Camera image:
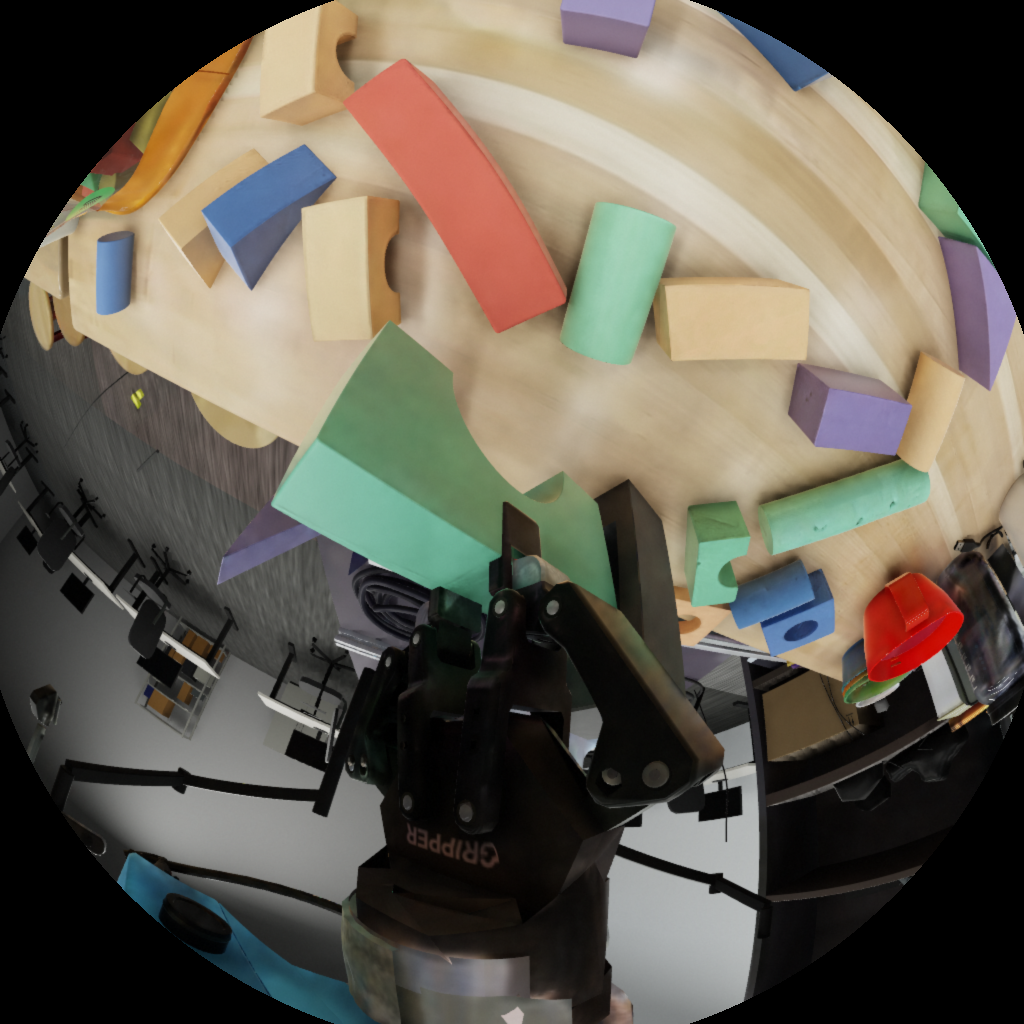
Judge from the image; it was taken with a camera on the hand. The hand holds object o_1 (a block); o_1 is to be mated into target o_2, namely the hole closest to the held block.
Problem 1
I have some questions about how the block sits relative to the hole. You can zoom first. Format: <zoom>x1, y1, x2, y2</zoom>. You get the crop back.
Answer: <zoom>370, 280, 890, 800</zoom>
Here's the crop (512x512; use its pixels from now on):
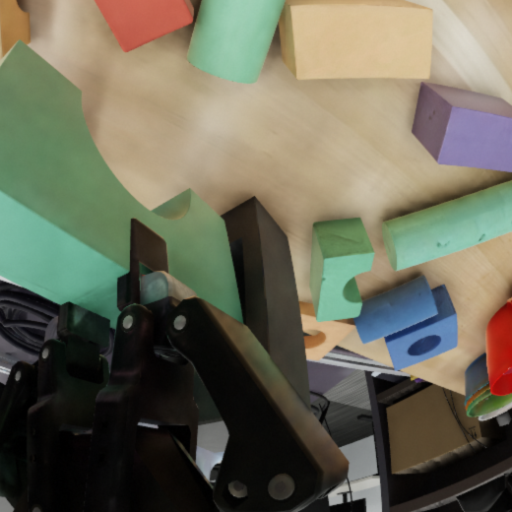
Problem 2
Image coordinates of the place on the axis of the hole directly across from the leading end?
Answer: (207, 286)
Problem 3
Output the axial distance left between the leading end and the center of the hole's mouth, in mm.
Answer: 10.0 mm
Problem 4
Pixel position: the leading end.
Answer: (207, 285)
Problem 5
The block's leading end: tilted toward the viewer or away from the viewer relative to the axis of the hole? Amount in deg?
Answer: away, 14 deg
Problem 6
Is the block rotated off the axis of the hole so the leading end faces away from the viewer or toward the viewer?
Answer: away
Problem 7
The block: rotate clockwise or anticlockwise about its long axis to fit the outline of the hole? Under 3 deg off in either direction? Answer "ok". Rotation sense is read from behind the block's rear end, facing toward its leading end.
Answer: ok
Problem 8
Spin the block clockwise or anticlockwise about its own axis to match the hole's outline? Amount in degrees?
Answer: clockwise, 1 deg
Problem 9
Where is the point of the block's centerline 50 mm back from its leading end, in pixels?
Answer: (150, 247)
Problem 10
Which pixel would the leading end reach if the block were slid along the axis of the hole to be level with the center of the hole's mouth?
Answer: (217, 295)
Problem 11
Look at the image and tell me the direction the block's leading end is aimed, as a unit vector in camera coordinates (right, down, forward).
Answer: [0.66, 0.47, 0.59]
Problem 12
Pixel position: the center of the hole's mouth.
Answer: (217, 295)
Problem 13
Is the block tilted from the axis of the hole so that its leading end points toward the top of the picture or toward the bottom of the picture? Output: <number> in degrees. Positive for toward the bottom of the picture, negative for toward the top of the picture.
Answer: -5
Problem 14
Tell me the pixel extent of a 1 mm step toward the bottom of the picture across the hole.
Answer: 1.7
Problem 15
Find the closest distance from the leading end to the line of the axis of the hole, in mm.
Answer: 0.3 mm
